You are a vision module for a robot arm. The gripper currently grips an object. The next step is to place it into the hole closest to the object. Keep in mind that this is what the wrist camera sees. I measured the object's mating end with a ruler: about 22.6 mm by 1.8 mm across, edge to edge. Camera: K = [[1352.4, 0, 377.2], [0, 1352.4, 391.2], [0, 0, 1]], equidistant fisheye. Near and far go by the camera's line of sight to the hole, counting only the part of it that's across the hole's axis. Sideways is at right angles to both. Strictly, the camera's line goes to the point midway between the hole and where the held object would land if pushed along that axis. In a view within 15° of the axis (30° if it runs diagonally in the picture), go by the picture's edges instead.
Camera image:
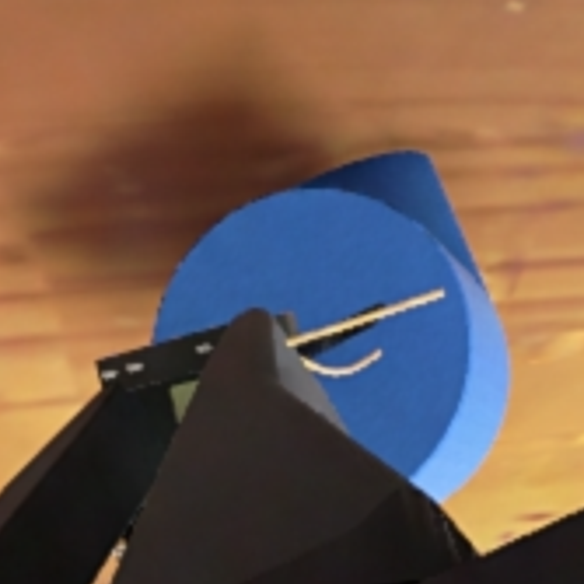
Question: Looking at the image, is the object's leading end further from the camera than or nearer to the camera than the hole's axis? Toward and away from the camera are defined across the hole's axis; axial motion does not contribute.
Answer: Nearer

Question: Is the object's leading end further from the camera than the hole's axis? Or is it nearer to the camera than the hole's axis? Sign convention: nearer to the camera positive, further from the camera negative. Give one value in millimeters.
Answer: 9.0

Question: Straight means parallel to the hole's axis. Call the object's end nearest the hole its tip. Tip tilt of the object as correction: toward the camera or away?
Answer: As correction, the tip should be tilted 9° toward the camera.

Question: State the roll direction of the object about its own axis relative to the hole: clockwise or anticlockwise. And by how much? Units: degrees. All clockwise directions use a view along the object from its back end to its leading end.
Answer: 12 deg clockwise

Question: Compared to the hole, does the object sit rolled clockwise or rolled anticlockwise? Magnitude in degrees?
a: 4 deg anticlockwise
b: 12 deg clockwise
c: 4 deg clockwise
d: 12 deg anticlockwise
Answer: b
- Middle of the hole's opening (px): (304,351)
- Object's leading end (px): (300,373)
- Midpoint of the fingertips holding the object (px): (215,388)
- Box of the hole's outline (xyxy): [236, 313, 371, 387]
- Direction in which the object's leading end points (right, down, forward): [0.17, -0.09, 0.98]
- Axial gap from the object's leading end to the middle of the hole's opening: 22.6 mm
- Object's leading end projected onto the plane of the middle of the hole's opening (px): (349,391)
